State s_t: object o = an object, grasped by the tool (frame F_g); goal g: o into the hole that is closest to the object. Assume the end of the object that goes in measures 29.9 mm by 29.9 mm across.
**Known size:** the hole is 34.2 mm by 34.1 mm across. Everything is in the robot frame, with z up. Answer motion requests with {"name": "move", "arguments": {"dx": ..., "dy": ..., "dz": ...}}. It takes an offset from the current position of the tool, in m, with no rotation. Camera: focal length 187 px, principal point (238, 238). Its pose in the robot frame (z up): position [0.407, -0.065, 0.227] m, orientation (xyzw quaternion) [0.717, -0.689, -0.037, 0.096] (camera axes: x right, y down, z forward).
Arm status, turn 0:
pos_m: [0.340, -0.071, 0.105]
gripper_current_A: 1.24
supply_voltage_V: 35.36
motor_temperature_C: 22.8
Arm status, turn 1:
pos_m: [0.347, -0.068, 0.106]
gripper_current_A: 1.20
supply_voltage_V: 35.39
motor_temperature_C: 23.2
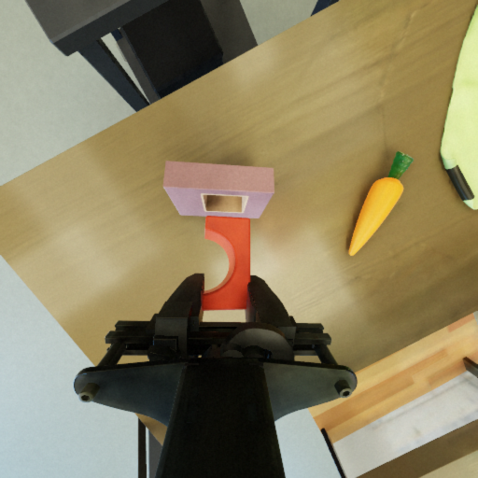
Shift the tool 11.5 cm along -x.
{"name": "move", "arguments": {"dx": -0.115, "dy": 0.000, "dz": 0.000}}
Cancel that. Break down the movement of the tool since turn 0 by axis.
[0.007, 0.003, 0.001]
